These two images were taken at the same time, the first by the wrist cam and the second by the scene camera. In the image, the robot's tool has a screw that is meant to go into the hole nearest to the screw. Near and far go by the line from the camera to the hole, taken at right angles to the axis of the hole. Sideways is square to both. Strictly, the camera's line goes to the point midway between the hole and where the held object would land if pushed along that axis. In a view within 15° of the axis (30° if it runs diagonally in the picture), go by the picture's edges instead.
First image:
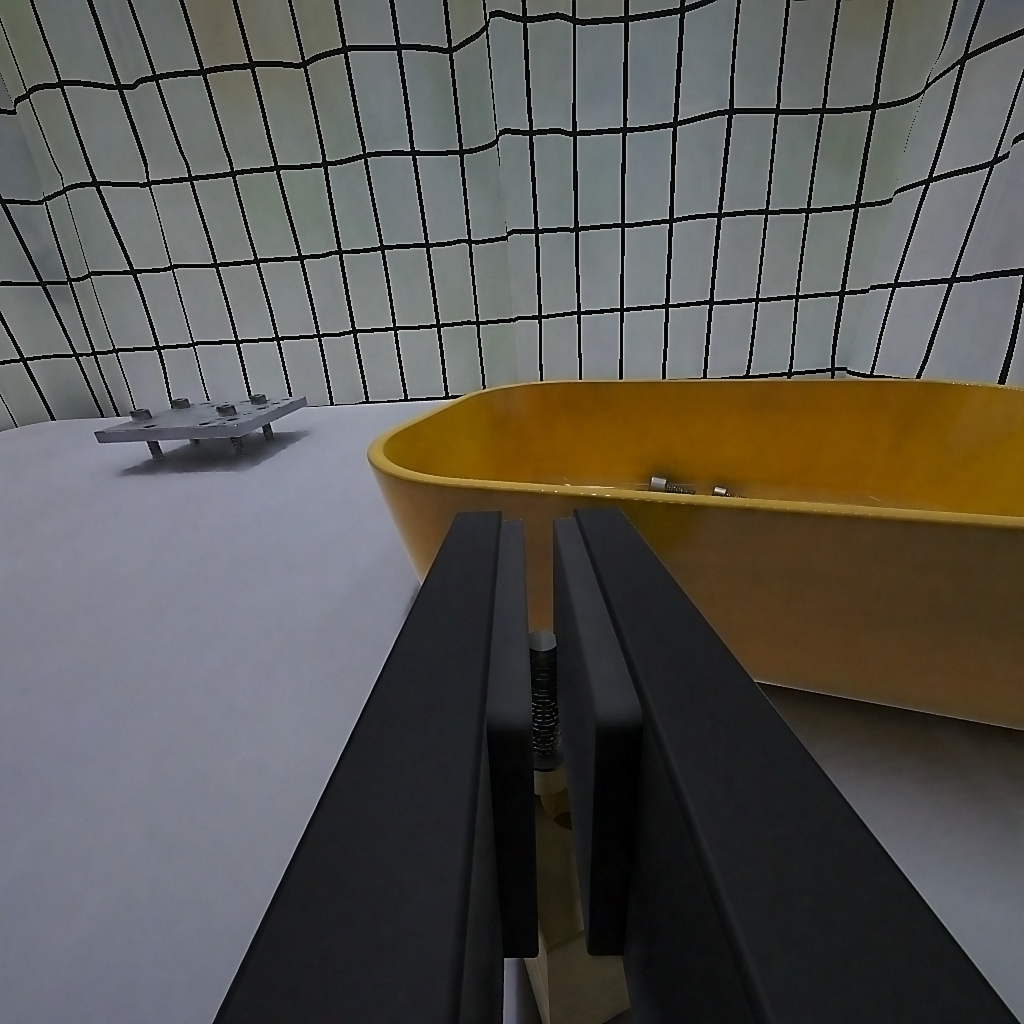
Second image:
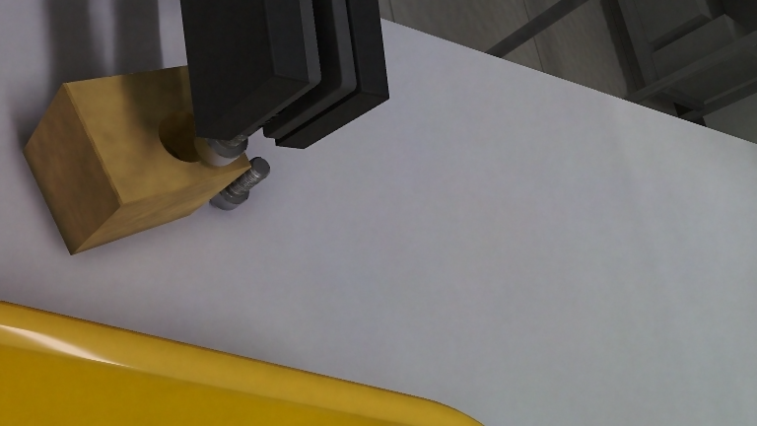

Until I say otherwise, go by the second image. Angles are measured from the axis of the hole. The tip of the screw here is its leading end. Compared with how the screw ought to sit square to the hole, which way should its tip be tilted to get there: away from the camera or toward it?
Toward it
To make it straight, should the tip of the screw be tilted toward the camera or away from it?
The tip should be tilted 4° toward the camera.
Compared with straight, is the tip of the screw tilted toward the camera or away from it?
The tip is tilted 4° away from the camera.
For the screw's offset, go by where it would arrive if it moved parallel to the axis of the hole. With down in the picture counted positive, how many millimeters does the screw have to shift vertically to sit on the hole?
-5.4 mm
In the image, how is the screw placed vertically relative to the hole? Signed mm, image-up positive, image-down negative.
-5.4 mm
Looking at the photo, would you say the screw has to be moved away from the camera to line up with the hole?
No
